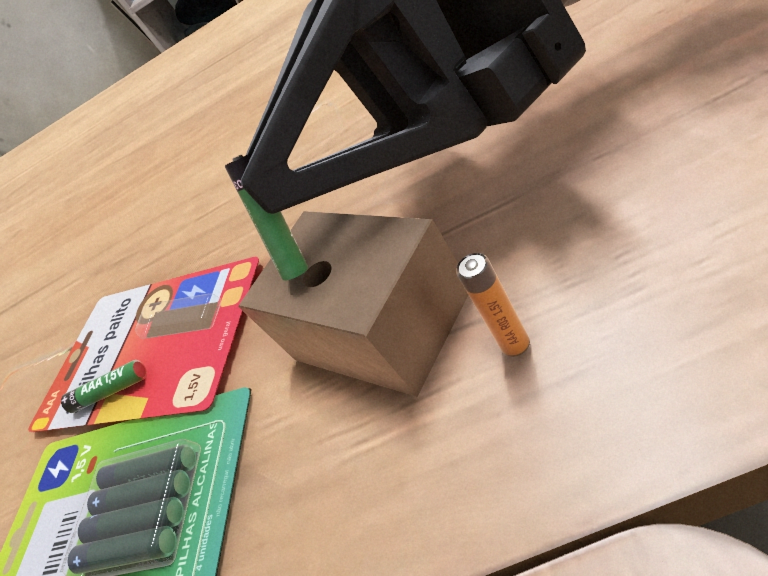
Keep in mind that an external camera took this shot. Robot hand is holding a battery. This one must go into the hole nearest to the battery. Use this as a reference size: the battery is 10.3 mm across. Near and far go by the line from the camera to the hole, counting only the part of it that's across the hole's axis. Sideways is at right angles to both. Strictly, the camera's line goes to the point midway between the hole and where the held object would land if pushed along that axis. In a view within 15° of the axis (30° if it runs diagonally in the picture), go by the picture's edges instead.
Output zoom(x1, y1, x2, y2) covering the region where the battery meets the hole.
zoom(210, 200, 380, 370)
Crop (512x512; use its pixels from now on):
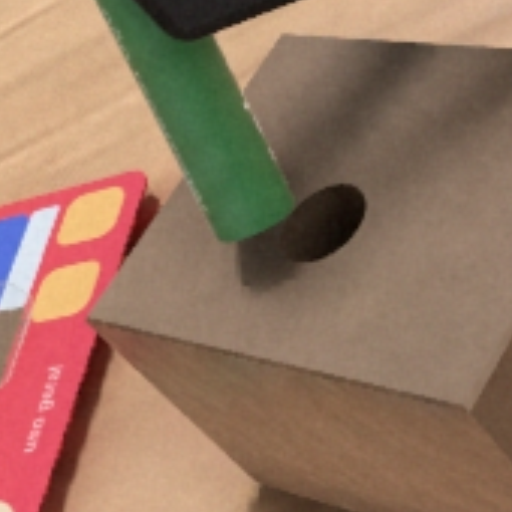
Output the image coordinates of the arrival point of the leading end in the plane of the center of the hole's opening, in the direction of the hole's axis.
(279, 247)
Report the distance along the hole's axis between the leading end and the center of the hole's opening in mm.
4.7 mm
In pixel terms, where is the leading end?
(257, 223)
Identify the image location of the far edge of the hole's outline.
(302, 201)
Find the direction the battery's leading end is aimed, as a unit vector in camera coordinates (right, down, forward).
[0.39, 0.87, 0.31]
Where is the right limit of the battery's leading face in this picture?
(297, 203)
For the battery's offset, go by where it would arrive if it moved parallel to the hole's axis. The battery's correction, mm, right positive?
5.8 mm
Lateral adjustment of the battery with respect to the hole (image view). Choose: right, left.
Right
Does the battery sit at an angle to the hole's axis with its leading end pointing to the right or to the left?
left
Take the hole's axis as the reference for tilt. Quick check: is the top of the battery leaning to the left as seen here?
No.
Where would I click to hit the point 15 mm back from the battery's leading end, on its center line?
(200, 108)
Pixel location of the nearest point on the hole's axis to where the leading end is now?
(301, 198)
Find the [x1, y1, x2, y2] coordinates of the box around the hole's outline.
[280, 183, 366, 263]
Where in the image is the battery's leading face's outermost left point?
(218, 243)
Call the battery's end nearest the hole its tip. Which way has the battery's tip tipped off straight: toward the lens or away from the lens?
Toward the lens, by 22.0°.
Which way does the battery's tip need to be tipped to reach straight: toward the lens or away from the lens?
Away from the lens, by 22.0°.
